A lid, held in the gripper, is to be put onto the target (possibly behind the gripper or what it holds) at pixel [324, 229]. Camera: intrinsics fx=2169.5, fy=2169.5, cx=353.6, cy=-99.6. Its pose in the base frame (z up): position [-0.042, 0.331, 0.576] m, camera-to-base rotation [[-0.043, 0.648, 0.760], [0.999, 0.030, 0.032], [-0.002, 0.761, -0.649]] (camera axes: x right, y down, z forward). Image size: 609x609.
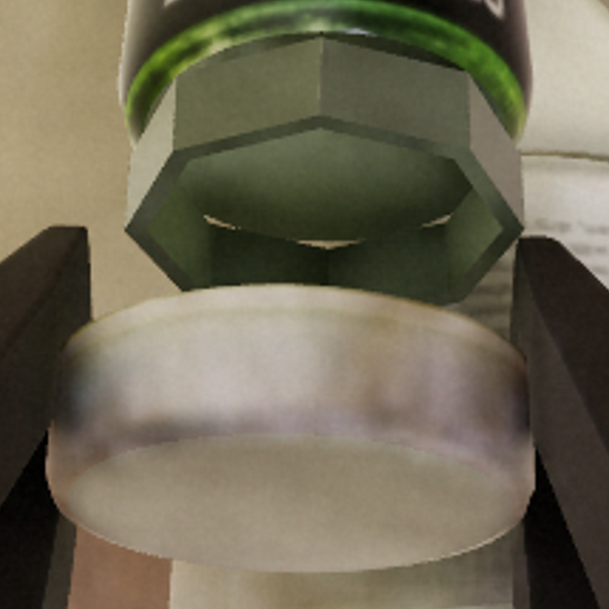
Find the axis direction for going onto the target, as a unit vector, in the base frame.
[0.00, 0.00, -1.00]
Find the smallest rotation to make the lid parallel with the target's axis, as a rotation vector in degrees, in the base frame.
[-1, -7, 0]
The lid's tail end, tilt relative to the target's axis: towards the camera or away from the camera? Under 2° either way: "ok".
Away
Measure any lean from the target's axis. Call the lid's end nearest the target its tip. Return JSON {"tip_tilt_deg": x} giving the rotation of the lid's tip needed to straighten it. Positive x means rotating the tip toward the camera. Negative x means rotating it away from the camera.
{"tip_tilt_deg": -7}
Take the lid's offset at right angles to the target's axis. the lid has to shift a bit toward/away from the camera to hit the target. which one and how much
toward, 5.7 mm
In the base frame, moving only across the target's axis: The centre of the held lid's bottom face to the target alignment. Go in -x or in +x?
-x
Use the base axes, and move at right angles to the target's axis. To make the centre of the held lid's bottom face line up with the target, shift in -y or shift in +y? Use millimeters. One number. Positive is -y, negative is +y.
-1.8
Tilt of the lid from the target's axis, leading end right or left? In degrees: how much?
1° right
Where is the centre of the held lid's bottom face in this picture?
(293,375)
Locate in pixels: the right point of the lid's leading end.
(533,381)
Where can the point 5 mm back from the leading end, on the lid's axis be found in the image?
(291,447)
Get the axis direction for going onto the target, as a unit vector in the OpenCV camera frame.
[0.00, -0.76, 0.65]
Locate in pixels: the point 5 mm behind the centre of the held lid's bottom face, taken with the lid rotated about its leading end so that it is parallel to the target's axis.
(292,443)
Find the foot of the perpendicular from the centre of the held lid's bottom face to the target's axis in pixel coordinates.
(322,334)
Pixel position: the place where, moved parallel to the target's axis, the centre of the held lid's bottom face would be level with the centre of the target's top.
(296,272)
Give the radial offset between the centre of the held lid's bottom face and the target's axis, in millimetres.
6.0
